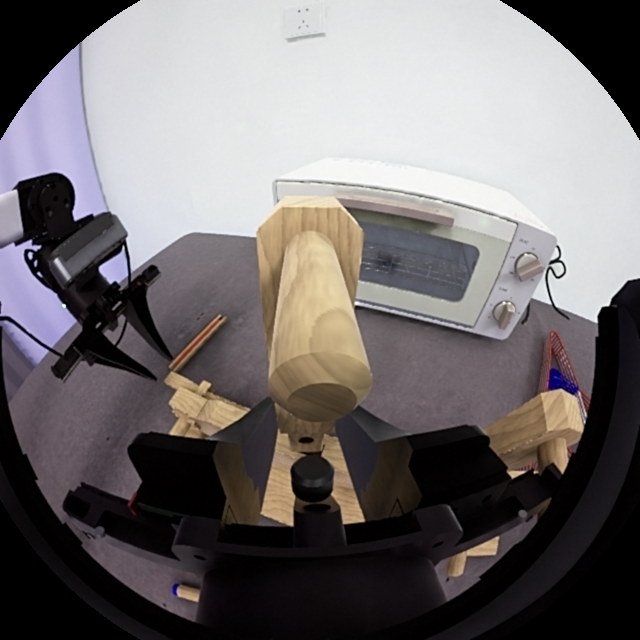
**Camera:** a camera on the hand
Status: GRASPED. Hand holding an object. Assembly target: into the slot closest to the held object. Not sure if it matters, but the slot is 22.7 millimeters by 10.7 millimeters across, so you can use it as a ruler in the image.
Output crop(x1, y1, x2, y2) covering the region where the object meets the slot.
crop(250, 370, 370, 490)
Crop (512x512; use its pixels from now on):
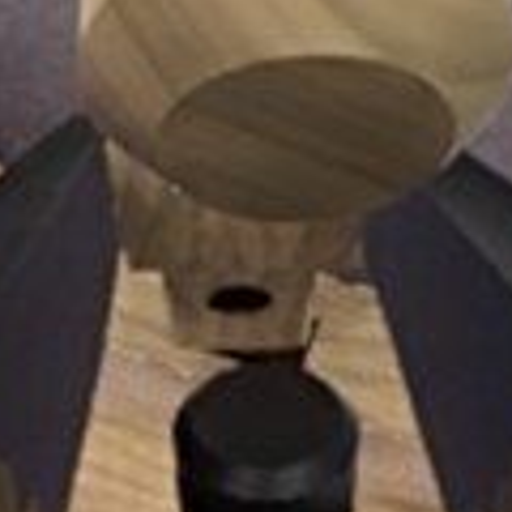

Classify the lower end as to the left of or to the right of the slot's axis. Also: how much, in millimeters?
left, 0.6 mm

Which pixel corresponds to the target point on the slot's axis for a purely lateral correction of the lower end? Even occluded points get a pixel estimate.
[239, 308]

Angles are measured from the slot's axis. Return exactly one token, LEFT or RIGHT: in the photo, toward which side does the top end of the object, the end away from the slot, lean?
RIGHT

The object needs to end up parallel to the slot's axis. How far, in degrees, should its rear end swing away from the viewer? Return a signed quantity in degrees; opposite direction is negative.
-7

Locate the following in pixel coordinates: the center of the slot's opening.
[243, 330]

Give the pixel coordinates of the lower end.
[238, 323]

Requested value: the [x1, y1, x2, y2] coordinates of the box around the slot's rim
[169, 281, 317, 379]

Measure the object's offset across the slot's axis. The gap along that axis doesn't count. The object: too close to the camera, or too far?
Too close

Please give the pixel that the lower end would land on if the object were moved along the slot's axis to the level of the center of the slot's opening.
[242, 344]

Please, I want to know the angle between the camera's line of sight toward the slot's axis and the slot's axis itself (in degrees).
17°

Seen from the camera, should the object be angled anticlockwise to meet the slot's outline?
No

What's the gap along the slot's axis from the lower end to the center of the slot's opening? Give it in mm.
Hard to tell from this far: about 0 to 15 mm. A closer look would help.

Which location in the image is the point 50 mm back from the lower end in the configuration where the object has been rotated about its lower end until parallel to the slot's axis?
[214, 203]

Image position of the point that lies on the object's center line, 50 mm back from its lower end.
[239, 158]

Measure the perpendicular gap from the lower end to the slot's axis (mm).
2.8 mm
